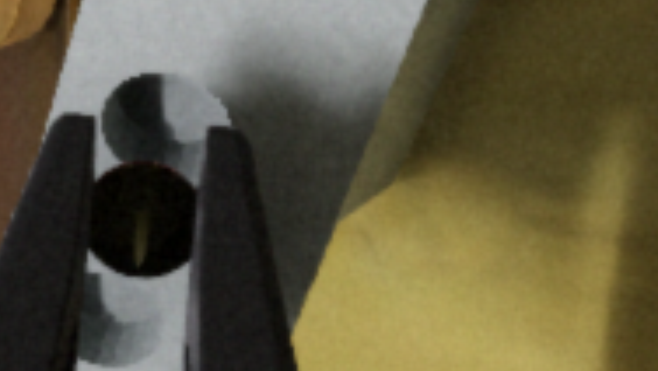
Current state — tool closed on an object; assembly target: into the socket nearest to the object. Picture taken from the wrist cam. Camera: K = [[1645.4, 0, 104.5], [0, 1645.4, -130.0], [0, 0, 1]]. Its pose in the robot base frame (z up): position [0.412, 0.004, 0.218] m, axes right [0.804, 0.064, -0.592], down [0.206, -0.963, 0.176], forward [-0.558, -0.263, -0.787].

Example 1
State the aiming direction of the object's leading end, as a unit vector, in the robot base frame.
[-0.54, -0.03, -0.84]
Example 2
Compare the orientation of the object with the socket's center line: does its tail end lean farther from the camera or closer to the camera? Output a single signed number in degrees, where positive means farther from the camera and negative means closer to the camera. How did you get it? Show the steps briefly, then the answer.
If it were straight, the object would be seen about 40° from end-on
It's seen about 25° from end-on
Its tail end leans 40 - 25 = 15° closer to the camera, so its leading end points farther from the camera
Answer: -15
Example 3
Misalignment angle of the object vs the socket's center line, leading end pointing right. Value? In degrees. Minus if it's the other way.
-4
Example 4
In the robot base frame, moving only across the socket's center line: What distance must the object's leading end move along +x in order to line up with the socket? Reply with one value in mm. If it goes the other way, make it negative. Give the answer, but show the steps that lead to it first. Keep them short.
Move right ≈ 0.0 mm, along [0.87, -0.18, -0.46]
Move farther from the camera ≈ -0.3 mm, along [-0.25, -0.96, -0.11]
x: 0.0 × 0.87 + -0.3 × -0.25 = 0.1 mm
Answer: 0.1
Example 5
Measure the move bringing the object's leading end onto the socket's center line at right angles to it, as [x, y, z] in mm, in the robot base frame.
[0.1, 0.3, 0.0]
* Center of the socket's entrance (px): [166, 128]
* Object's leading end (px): [143, 208]
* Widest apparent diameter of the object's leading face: 115 px
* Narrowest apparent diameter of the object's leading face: 106 px
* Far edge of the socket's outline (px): [151, 179]
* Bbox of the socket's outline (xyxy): [100, 72, 232, 182]
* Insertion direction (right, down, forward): [0.20, -0.45, 0.87]
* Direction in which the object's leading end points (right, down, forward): [0.06, -0.23, 0.97]
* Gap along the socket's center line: 11.5 mm
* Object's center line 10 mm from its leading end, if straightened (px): [122, 284]
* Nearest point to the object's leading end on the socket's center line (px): [144, 205]
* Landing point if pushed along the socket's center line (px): [165, 131]
